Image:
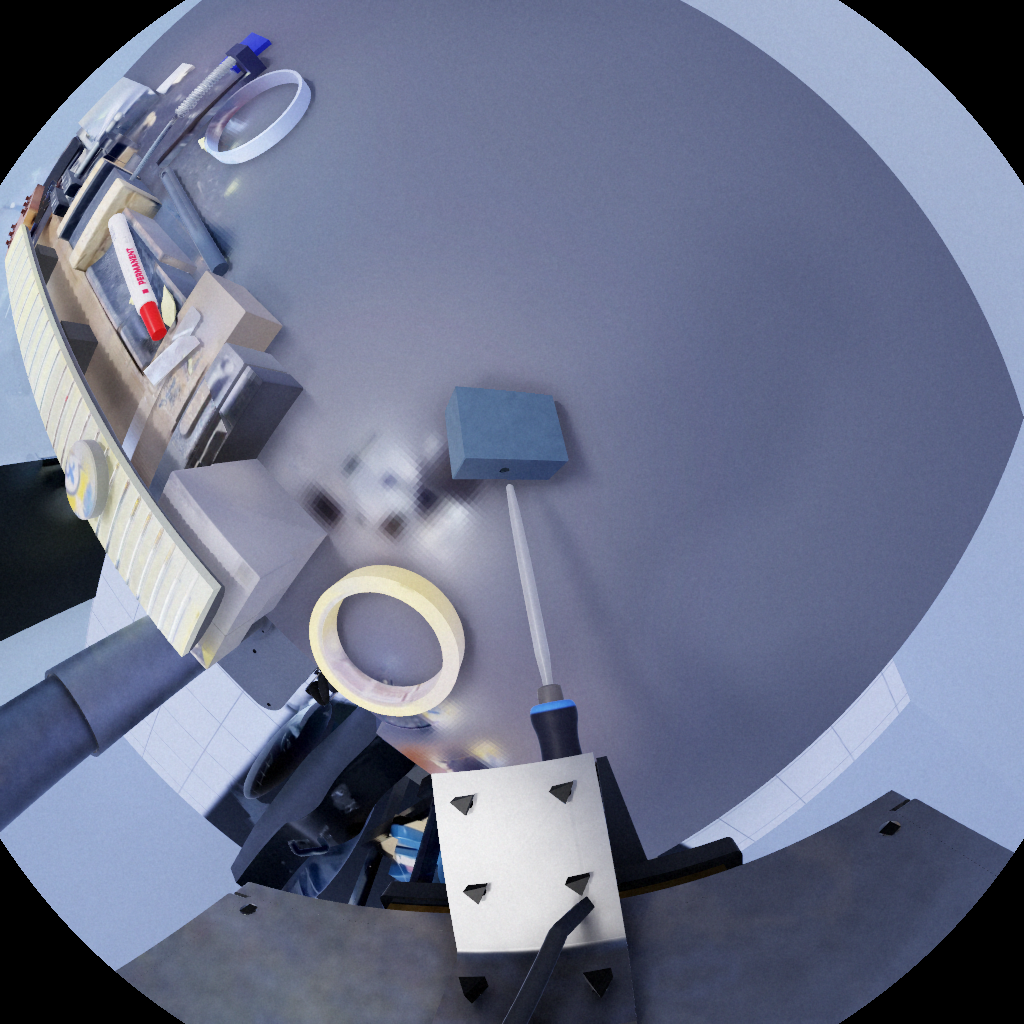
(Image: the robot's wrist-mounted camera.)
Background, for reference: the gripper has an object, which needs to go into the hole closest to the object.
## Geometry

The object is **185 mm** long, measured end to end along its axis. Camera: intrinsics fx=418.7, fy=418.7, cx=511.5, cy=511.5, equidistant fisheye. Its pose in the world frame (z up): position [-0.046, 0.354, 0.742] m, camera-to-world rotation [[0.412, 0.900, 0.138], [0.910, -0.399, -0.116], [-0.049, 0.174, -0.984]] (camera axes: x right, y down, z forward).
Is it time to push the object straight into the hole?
Not yet. Swing the object's tail end 10° to the far side, pivoting on its leading end. Move the object 0.6 mm to the far side. Then push it straight in.
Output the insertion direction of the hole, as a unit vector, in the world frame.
[-0.86, 0.19, -0.47]
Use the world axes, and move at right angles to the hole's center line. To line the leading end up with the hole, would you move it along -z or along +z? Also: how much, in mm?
0.5 mm -z
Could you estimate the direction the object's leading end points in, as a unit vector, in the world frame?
[-0.78, 0.14, -0.62]
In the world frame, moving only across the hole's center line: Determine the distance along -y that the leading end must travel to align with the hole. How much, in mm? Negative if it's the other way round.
0.6
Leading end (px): [509, 486]
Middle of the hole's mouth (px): [505, 470]
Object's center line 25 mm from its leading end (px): [518, 532]
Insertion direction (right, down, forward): [-0.16, -0.93, 0.32]
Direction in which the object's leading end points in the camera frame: [-0.17, -0.86, 0.48]
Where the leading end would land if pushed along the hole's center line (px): [506, 469]
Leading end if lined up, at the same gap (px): [508, 486]
